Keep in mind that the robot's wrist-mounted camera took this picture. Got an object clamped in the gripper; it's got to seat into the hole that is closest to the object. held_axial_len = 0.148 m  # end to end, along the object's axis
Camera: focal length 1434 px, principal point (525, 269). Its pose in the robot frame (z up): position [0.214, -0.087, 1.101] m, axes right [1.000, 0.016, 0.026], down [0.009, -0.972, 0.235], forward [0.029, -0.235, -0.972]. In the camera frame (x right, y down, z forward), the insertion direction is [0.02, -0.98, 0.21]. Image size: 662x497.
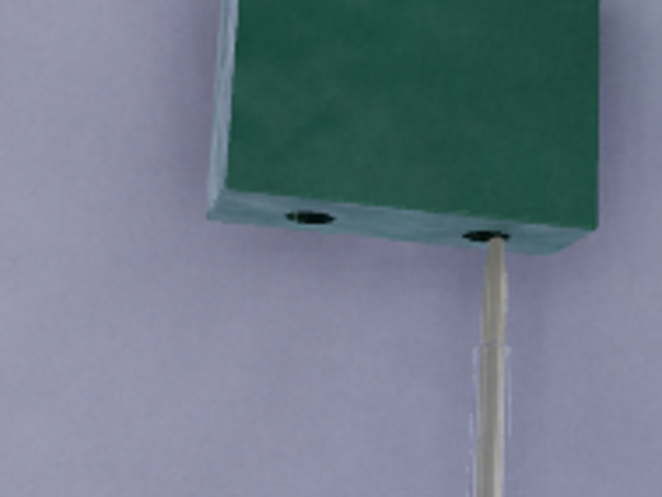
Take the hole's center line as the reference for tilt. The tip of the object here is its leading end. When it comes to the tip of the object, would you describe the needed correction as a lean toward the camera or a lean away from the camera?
Toward

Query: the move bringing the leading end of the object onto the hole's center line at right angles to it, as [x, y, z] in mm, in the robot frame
[-1.3, -0.9, -1.8]

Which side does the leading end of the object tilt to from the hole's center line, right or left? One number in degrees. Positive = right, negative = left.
0

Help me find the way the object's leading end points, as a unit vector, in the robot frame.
[0.02, 0.78, -0.62]

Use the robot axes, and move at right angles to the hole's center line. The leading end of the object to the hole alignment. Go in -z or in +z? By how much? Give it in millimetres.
Hard to tell from this view: somewhere between 3.0 mm -z and 7.0 mm +z. A closer look or another angle would help.
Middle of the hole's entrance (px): (486, 236)
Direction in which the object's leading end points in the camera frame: [0.02, -0.91, 0.42]
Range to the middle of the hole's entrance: 19.4 cm
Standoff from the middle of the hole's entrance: 1.0 mm
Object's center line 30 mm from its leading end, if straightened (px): (490, 466)
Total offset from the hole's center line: 2.4 mm
